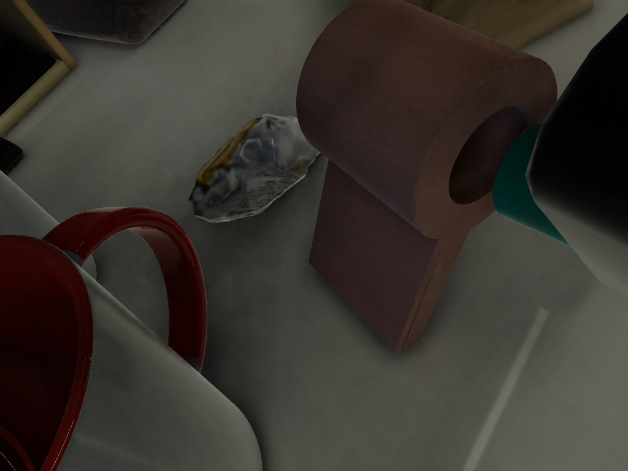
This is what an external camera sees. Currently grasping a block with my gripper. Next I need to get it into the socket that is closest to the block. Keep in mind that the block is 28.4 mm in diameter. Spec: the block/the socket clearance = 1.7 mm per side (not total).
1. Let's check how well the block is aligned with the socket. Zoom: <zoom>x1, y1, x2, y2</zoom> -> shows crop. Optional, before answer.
<zoom>380, 50, 590, 260</zoom>
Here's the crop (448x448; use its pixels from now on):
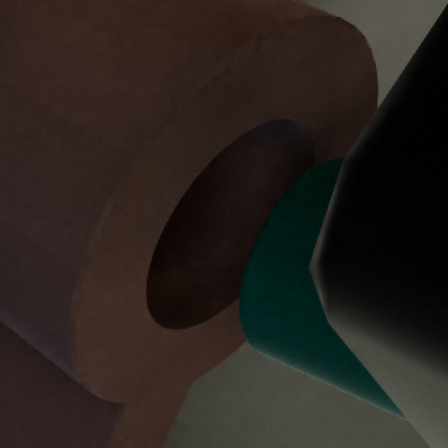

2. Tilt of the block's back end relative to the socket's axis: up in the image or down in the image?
up

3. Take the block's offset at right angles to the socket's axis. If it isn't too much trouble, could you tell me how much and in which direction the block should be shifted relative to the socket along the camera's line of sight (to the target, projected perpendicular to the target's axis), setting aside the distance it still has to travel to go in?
8.1 mm toward the camera

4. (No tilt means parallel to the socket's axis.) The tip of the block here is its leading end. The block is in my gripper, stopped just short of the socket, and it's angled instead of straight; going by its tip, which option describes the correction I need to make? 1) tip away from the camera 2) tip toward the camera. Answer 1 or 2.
2

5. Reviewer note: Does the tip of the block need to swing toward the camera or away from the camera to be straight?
The tip needs to swing 5° toward the camera.

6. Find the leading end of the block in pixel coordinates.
(303, 257)

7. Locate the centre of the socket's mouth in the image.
(231, 229)

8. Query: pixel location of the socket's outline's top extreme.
(303, 124)

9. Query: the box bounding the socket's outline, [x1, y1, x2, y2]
[146, 119, 314, 329]

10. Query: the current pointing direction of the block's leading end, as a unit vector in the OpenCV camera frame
[-0.58, -0.41, 0.70]

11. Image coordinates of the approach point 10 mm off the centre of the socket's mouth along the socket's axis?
(291, 265)

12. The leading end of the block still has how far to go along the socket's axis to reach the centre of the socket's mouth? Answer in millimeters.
7.2 mm

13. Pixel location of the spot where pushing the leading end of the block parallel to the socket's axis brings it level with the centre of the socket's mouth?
(261, 233)
